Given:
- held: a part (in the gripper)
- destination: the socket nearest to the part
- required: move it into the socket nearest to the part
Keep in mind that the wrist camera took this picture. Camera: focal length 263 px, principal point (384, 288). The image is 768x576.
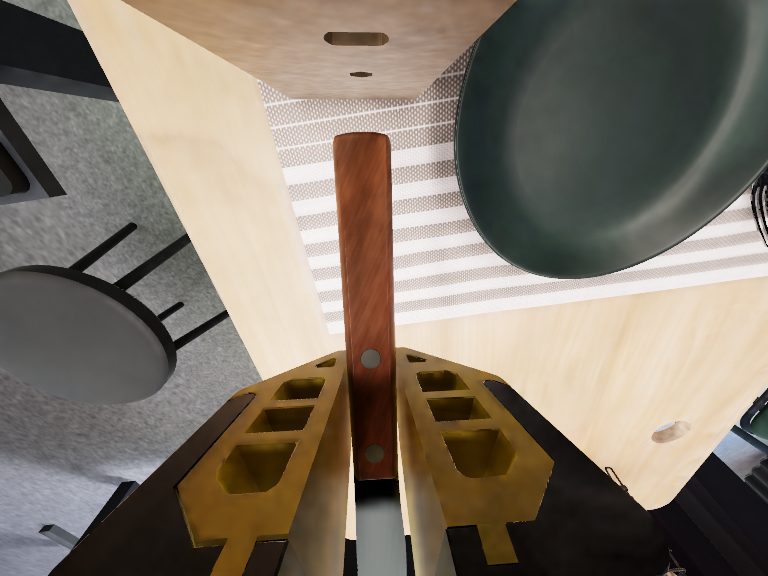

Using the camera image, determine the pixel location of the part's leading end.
(361, 135)
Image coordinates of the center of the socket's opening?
(356, 39)
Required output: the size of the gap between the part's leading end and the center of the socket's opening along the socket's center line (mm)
22.8 mm
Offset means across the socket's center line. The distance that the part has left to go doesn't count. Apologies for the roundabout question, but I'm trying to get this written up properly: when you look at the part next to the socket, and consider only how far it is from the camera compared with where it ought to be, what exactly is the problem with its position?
It's too close to the camera
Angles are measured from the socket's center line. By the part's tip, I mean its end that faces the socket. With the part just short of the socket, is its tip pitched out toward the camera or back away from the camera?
Back away from the camera
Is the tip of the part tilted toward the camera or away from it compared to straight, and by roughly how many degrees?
Away from the camera, 27°
